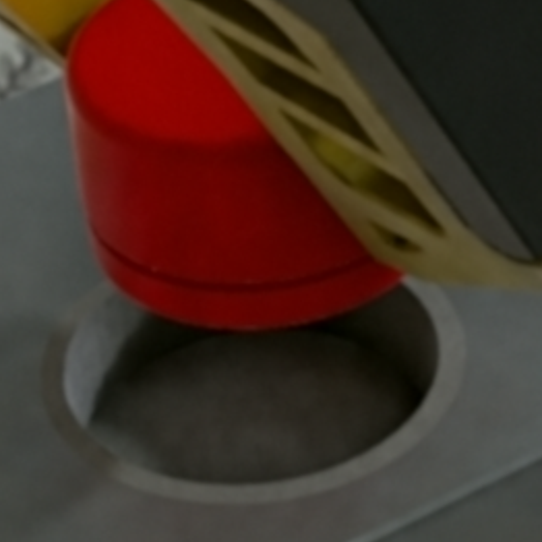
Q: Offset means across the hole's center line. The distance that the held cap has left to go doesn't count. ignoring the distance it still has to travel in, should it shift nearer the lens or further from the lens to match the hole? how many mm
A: nearer the lens, 5.4 mm

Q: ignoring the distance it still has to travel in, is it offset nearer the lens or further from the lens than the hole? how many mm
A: further from the lens, 5.4 mm

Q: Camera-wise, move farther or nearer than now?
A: Nearer

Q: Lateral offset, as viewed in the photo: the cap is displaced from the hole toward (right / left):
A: Right

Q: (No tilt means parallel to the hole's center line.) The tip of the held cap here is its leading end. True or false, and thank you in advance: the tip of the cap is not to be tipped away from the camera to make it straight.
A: True

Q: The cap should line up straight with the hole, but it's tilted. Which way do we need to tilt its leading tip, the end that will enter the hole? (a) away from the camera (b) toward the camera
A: b

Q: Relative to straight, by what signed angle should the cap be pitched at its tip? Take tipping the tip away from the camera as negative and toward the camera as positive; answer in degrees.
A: +2°
